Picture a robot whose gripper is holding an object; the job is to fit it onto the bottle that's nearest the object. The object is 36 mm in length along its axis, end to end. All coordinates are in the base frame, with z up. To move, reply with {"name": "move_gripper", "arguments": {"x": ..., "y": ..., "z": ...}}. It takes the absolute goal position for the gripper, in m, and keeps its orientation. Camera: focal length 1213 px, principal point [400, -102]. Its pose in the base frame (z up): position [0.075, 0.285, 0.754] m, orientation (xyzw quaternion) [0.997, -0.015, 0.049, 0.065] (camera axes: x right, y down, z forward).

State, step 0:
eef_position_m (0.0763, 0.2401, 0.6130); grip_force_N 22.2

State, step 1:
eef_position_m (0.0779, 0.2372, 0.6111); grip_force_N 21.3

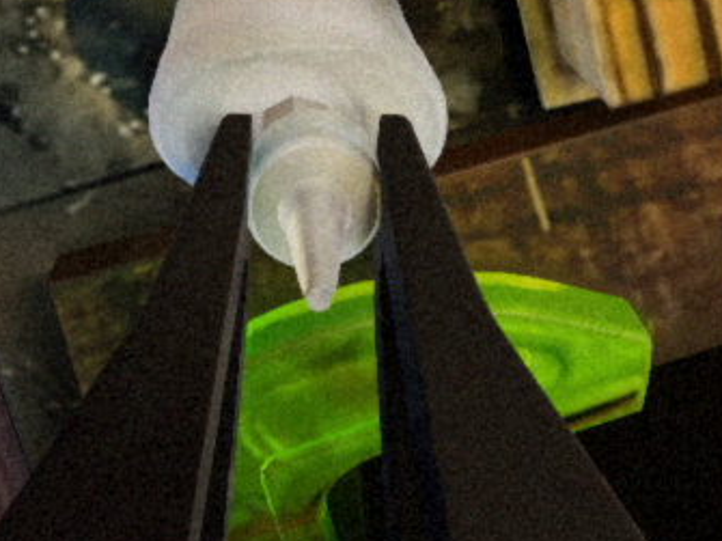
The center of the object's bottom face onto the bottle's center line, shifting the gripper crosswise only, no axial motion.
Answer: {"name": "move_gripper", "arguments": {"x": 0.0762, "y": 0.2342, "z": 0.6111}}
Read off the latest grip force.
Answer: 21.3 N
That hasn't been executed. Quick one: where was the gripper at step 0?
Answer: (0.0763, 0.2401, 0.6130)
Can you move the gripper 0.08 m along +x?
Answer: {"name": "move_gripper", "arguments": {"x": 0.1579, "y": 0.2372, "z": 0.6111}}
